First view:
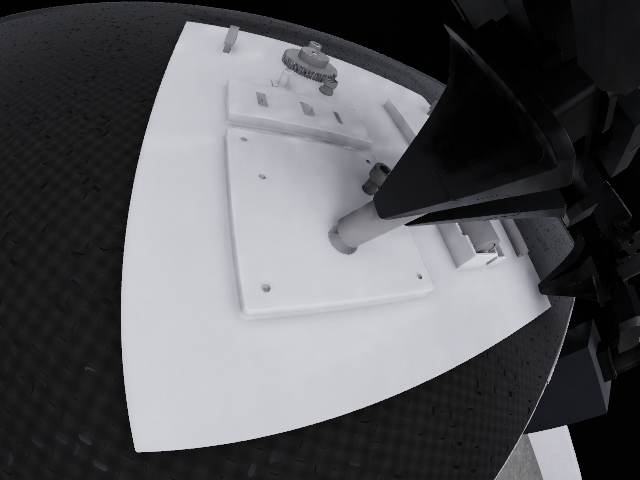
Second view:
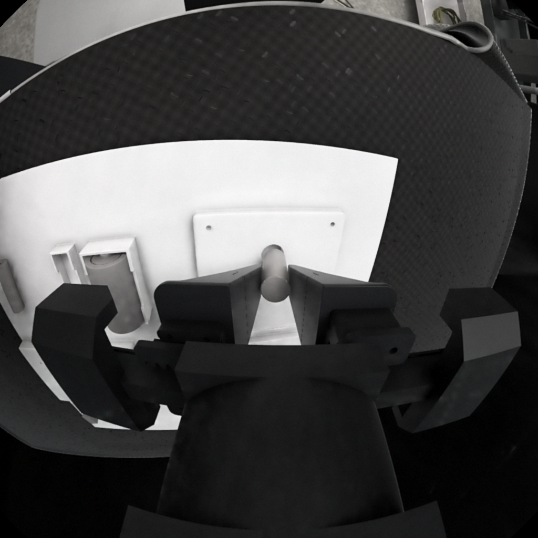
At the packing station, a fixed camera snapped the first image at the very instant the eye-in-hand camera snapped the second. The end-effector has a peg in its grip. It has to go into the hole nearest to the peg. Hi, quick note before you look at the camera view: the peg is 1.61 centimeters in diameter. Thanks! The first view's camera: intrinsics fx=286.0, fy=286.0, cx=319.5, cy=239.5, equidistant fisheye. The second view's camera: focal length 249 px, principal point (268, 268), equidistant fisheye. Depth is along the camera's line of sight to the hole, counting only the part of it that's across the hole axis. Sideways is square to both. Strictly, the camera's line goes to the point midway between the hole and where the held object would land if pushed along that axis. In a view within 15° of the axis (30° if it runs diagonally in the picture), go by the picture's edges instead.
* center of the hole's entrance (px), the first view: (343, 239)
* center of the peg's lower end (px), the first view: (348, 232)
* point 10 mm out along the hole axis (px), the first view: (353, 228)
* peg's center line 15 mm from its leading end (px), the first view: (371, 220)
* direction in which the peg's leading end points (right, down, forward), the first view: [-0.66, 0.36, 0.66]
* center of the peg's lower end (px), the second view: (274, 259)
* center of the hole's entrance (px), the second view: (272, 255)
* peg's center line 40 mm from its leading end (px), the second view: (275, 282)
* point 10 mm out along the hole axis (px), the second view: (275, 261)
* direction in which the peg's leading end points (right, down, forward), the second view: [0.01, -0.37, 0.93]
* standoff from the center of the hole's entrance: 5 mm
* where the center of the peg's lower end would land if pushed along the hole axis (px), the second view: (272, 255)
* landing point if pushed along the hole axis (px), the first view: (342, 238)

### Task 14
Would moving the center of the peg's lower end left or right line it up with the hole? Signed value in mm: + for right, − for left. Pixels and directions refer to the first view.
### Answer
1

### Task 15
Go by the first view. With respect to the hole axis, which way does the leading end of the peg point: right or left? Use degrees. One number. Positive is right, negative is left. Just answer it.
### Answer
-16

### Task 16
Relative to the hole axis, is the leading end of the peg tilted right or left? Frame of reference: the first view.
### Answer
left
